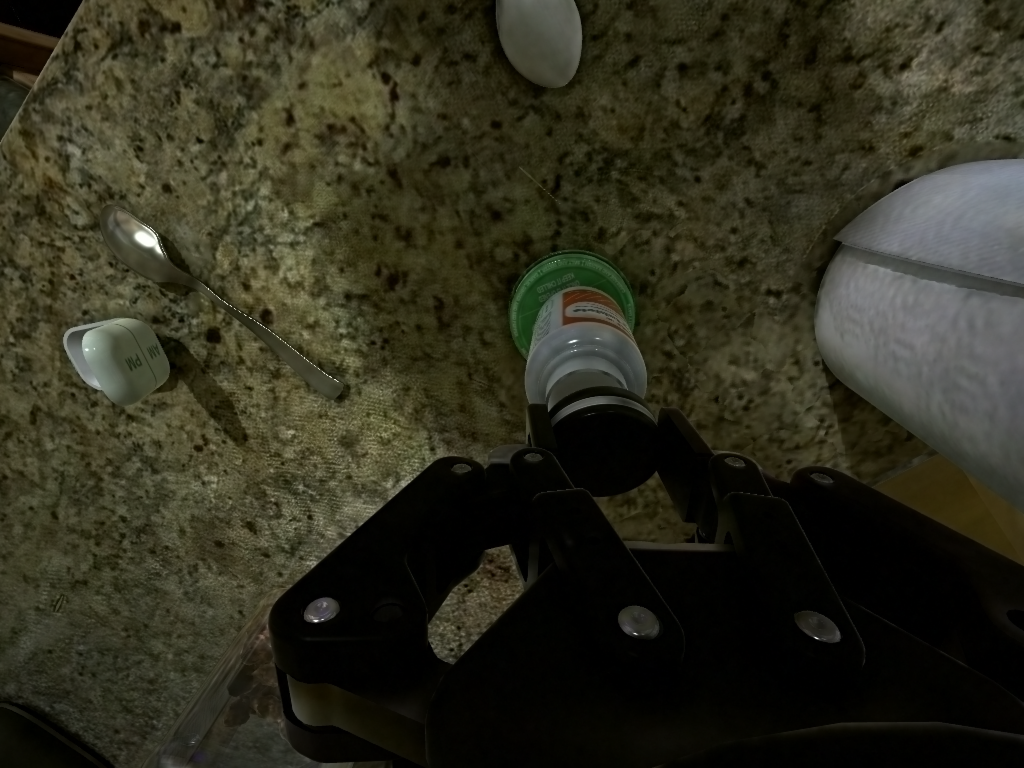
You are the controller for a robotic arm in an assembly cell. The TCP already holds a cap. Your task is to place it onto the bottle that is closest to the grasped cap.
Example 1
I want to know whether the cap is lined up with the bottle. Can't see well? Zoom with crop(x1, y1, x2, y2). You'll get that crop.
crop(460, 280, 680, 500)
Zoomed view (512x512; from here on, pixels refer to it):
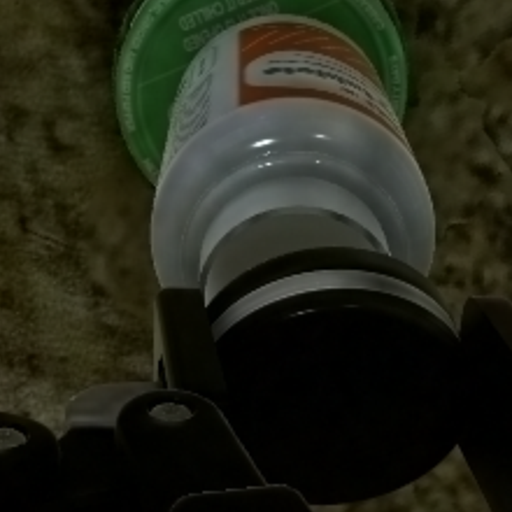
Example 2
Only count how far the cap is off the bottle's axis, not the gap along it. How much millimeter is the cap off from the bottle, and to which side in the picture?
2.7 mm to the right
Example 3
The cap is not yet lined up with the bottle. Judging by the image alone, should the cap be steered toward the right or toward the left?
Toward the left
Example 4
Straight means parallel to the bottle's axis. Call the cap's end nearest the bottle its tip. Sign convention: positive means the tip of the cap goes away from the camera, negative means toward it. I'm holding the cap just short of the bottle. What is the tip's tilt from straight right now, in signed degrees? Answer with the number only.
-13.7
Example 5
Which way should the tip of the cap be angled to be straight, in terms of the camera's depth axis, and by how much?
Away from the camera, 13.7°
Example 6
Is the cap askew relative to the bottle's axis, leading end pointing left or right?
left
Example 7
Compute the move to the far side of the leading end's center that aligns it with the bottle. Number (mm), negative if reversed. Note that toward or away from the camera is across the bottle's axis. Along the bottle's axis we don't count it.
-4.9
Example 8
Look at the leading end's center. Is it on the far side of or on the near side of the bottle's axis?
far side
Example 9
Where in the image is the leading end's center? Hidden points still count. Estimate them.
(321, 349)
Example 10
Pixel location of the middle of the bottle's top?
(297, 299)
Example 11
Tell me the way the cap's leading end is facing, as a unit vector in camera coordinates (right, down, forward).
[0.02, -0.59, 0.81]
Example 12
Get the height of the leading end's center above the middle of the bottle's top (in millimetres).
8.3 mm
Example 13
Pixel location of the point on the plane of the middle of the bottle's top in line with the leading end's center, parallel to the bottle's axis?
(317, 325)
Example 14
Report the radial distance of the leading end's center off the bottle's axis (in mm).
5.6 mm
